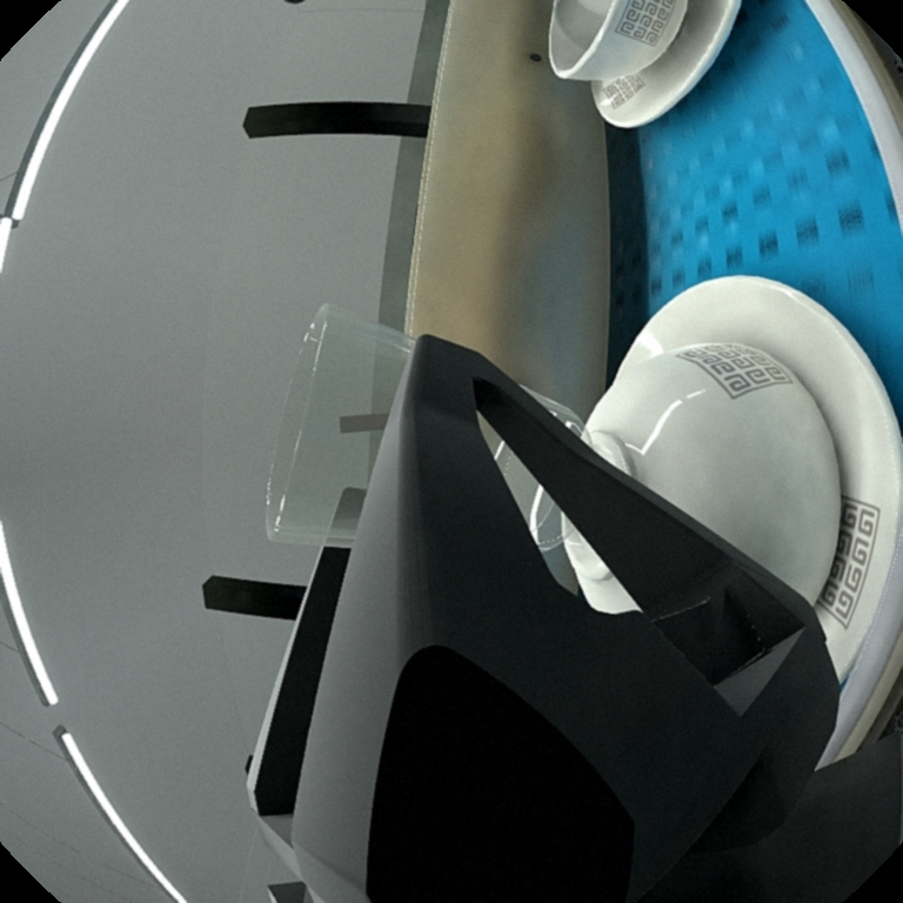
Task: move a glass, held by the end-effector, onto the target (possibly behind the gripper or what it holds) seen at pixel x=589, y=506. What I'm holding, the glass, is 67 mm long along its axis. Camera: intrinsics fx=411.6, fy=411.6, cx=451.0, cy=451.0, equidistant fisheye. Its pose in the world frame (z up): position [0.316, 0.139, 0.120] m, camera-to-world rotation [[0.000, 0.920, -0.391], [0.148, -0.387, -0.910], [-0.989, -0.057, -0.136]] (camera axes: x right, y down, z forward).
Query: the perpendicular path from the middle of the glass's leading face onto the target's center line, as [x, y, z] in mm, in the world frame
[4.4, -10.2, 0.0]

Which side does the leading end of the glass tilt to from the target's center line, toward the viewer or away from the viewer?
Away

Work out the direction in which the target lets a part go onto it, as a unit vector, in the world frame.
[0.00, 0.00, -1.00]

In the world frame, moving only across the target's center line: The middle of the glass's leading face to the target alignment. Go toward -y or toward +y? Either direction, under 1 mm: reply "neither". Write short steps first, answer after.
Move toward the bottom of the picture ≈ 7.3 mm, along [0.95, -0.31, 0.00]
Move away from the viewer ≈ 8.3 mm, along [-0.31, -0.95, 0.00]
y: 7.3 × -0.31 + 8.3 × -0.95 = -10.1 mm
=> -y

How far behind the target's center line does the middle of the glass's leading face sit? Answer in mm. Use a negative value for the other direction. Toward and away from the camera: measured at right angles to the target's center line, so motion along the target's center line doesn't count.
-8.3

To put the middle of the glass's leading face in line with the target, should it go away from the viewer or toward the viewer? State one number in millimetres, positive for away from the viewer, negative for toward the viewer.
8.3

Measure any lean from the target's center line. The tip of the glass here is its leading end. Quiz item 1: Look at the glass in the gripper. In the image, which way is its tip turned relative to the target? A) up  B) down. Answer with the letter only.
B

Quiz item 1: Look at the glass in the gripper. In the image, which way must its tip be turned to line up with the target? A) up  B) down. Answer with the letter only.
A

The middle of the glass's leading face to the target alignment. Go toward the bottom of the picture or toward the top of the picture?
Down

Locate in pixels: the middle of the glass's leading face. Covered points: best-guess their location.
[542, 479]

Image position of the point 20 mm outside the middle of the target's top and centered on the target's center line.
[527, 505]

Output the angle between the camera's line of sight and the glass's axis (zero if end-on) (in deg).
49°

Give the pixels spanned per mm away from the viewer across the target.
1.5

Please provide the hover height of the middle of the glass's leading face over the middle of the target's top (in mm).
18.8 mm

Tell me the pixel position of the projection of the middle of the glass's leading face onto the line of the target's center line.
[531, 505]

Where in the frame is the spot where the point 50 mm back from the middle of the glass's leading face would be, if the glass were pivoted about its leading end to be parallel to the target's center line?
[353, 469]

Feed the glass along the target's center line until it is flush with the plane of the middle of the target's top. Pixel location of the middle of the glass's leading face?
[603, 481]

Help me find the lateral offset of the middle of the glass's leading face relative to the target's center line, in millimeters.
11.1 mm
